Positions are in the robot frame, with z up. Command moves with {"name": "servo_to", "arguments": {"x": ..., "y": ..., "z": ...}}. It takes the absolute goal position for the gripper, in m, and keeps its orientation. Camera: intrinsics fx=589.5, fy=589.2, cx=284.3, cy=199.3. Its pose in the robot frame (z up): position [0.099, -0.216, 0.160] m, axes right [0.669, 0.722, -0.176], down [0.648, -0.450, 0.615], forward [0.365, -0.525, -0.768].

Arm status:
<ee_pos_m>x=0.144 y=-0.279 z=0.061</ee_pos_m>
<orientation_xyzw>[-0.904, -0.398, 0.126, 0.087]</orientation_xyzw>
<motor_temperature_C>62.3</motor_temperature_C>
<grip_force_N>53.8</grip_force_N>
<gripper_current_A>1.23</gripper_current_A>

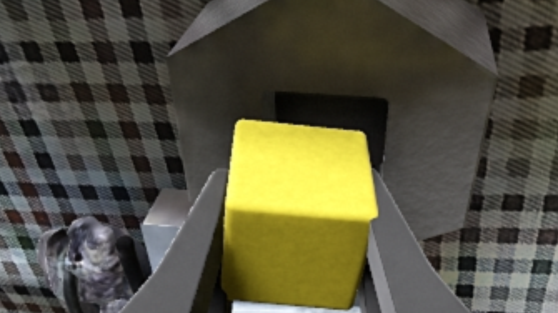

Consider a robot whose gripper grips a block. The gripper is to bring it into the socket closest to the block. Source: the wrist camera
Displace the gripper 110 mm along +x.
{"name": "servo_to", "arguments": {"x": 0.254, "y": -0.279, "z": 0.061}}
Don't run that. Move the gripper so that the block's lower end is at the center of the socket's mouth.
{"name": "servo_to", "arguments": {"x": 0.150, "y": -0.279, "z": 0.043}}
